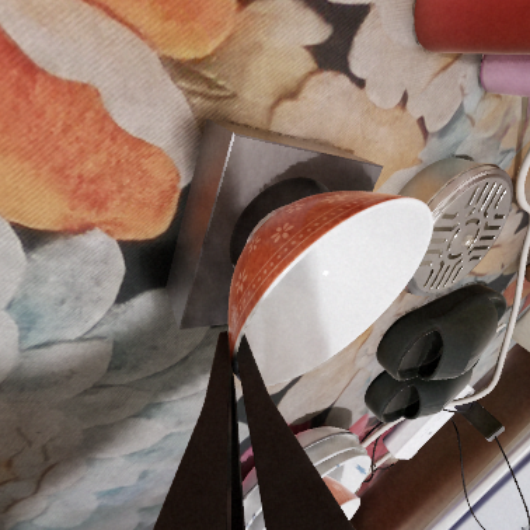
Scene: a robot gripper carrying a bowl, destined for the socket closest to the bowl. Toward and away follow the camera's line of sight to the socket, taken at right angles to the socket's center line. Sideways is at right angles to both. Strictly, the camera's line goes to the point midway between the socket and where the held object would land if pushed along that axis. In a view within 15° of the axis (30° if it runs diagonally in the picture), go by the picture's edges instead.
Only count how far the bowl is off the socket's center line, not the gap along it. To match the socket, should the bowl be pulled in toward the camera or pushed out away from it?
Pushed out

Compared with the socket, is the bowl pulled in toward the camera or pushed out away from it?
Pulled in

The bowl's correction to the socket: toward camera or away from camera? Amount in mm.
Away from camera, 7.9 mm.

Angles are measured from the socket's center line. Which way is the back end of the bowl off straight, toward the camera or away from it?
Away from the camera, by 9°.

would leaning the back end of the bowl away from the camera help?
no

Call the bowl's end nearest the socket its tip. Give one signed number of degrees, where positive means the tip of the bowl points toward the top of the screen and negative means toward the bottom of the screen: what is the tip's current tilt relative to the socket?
2
